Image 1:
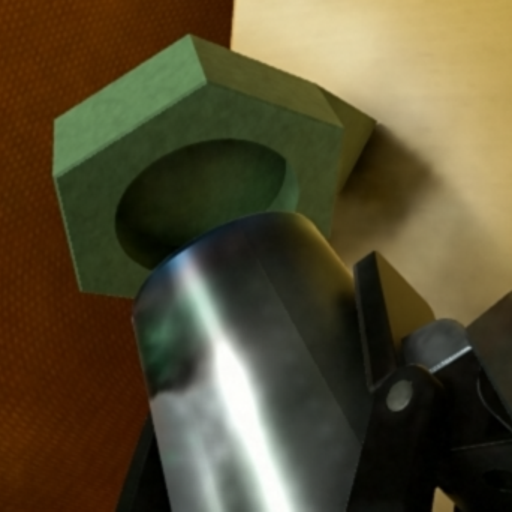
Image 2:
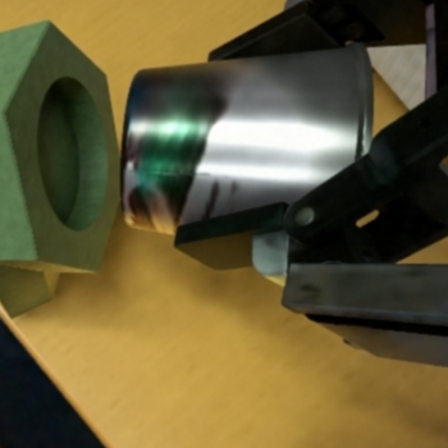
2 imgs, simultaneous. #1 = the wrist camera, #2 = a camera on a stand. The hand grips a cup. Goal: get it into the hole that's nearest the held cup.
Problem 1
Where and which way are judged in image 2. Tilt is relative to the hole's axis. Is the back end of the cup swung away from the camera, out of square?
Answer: Yes
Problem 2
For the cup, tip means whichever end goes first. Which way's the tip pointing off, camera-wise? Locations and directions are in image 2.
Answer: Toward the camera.
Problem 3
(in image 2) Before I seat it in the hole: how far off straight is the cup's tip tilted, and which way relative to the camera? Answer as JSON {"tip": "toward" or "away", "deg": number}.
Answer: {"tip": "toward", "deg": 13}
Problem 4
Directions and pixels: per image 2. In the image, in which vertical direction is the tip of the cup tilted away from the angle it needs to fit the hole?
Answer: Up
